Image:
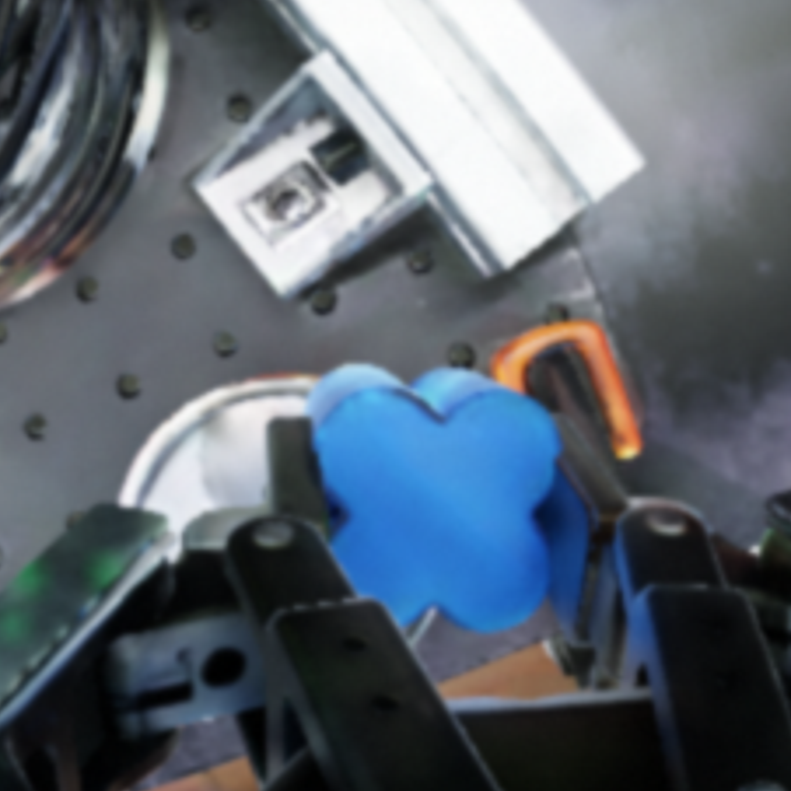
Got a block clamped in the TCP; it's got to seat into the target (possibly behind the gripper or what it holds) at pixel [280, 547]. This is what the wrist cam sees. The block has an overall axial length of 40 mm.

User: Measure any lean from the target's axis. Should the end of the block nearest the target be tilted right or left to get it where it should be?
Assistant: right
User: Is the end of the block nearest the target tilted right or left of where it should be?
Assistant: left
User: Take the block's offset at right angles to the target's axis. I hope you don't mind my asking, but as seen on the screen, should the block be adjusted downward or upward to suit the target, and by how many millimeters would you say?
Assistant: Downward, 16.4 mm
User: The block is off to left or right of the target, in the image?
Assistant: Right
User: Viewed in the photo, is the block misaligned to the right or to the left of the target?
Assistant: Right
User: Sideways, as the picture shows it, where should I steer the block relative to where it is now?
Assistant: Further left
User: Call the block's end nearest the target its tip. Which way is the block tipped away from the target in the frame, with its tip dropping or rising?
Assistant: rising
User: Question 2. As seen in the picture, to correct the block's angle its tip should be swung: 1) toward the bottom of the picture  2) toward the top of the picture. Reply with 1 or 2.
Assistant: 1
